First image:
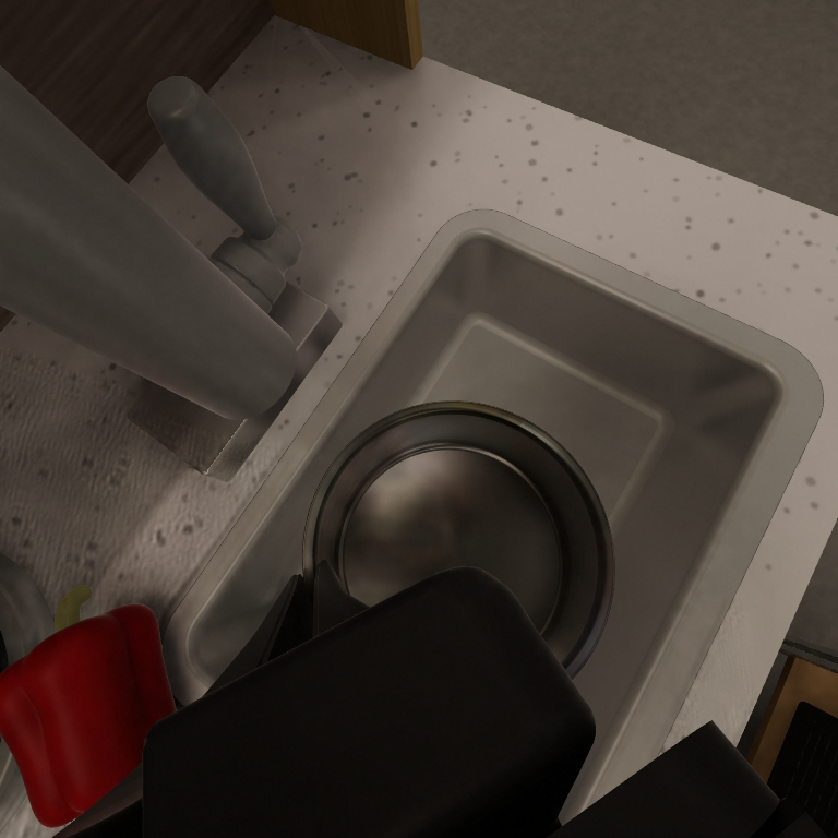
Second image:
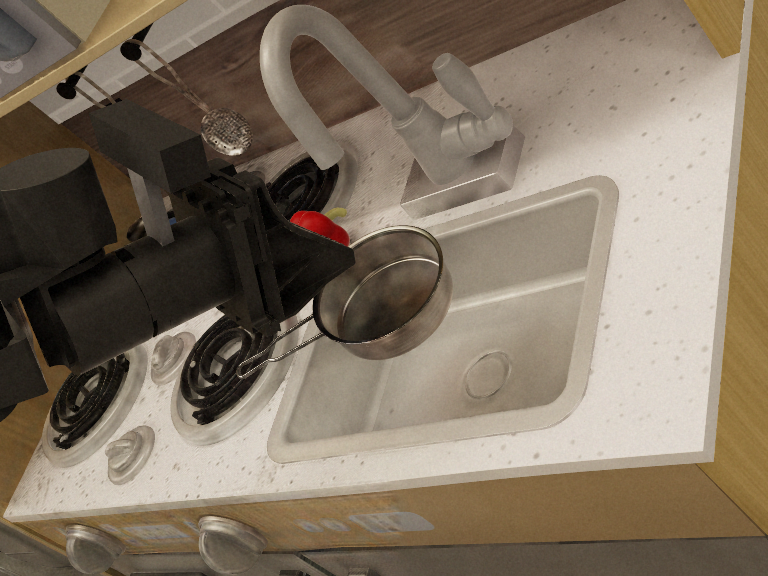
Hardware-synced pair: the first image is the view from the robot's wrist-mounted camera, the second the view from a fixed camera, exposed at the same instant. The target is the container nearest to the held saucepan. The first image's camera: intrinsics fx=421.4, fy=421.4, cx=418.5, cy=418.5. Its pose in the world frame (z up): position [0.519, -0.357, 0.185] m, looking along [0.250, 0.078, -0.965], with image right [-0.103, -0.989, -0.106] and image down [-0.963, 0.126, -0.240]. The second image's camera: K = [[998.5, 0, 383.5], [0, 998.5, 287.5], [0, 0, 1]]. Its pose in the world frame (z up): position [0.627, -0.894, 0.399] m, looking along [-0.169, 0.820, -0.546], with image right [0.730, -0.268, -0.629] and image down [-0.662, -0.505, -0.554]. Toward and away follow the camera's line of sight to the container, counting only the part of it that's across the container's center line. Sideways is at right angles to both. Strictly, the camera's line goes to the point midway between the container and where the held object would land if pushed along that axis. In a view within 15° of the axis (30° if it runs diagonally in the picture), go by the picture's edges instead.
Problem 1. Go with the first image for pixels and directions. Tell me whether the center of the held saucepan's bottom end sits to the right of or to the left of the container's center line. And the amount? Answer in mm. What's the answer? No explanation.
Left, 14 mm
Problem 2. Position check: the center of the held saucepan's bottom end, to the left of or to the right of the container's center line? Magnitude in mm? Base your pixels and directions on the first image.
Left, 14 mm
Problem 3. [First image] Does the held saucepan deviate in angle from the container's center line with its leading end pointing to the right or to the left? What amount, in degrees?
Left, 6°
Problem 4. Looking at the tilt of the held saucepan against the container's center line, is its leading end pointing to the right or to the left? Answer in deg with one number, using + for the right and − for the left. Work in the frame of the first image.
-6
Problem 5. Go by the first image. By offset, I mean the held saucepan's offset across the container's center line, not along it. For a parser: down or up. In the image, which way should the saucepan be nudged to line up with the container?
up
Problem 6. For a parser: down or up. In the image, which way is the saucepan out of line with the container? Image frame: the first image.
down
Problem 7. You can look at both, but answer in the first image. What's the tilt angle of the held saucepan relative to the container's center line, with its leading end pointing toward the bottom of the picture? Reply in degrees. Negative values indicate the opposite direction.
+10
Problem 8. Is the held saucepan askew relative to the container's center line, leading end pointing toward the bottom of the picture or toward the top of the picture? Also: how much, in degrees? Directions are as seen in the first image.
Down, 10°
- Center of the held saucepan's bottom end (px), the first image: (451, 550)
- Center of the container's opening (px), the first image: (485, 514)
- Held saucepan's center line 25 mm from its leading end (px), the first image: (456, 540)
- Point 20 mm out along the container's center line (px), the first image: (487, 513)
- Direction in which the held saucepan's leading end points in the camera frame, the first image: [0.00, 0.41, 0.91]
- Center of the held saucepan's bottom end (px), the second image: (396, 308)
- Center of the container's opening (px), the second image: (431, 321)
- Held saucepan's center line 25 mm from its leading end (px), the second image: (379, 286)
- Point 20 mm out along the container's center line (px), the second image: (412, 305)
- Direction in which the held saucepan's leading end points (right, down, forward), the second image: [0.46, 0.59, 0.66]
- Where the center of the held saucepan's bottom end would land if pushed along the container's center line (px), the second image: (411, 321)
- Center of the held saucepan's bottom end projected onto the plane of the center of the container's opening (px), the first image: (452, 548)
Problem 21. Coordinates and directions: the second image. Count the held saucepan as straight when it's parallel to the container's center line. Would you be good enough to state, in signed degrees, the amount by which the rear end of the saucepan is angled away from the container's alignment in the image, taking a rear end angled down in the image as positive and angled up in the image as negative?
-8°
